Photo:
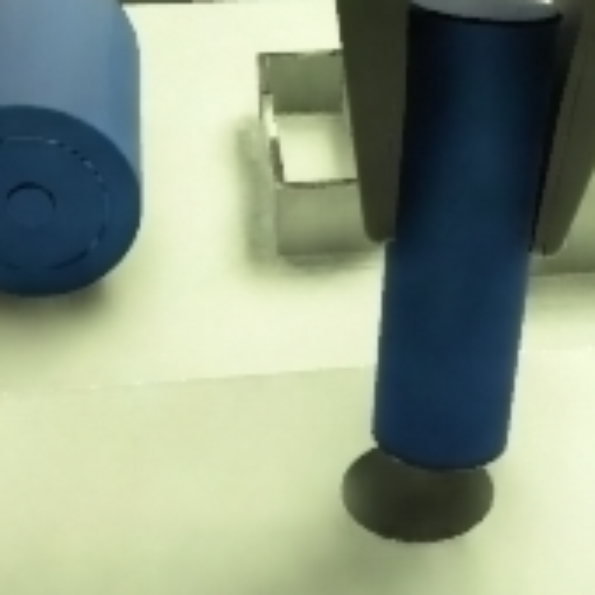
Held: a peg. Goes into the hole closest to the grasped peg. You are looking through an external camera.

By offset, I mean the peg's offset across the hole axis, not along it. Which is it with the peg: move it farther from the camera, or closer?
Move it closer to the camera, 4.0 mm.
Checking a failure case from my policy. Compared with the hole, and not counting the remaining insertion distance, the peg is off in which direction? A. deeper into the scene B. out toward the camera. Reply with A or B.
A
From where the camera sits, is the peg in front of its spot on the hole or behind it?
behind
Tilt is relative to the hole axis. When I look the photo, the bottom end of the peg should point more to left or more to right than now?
right
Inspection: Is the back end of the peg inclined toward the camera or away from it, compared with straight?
The back end is inclined 10° away from the camera.
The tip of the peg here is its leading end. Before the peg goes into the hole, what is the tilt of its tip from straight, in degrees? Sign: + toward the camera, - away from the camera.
+10°
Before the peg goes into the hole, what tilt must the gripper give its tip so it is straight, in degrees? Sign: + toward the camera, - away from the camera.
-10°
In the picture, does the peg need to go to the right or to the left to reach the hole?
It needs to go to the left.
